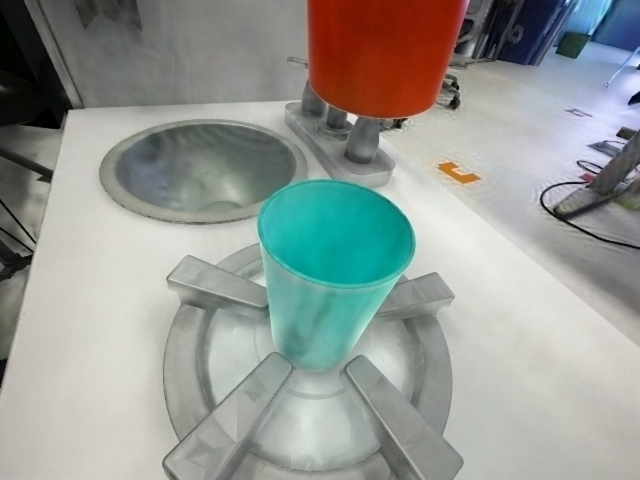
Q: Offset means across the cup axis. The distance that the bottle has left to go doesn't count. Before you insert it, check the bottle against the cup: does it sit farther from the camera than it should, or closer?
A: Farther
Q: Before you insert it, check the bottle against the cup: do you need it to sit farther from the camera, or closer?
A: Closer
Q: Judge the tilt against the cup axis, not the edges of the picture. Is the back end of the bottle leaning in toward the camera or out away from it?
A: toward
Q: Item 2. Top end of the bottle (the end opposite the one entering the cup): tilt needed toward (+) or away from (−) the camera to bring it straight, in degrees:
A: -7°
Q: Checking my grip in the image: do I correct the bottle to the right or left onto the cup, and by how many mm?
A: Left, 0.8 mm
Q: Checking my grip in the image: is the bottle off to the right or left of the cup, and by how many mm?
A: Right, 0.8 mm
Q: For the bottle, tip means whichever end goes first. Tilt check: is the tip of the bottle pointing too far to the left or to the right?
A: right
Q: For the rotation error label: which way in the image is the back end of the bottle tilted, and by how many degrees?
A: Left, 2°
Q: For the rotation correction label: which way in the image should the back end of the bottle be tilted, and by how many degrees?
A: Right, 2°
